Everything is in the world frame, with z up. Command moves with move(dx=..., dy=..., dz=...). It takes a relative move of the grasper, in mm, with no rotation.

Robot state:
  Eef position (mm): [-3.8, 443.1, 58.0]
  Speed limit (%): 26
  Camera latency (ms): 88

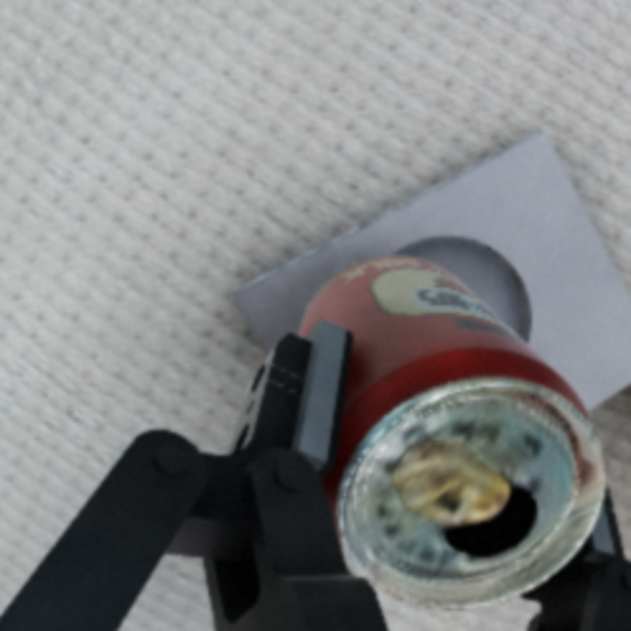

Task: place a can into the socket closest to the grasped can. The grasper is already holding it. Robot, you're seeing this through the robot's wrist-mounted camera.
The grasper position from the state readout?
[-3.8, 443.1, 58.0]

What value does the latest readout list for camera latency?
88 ms
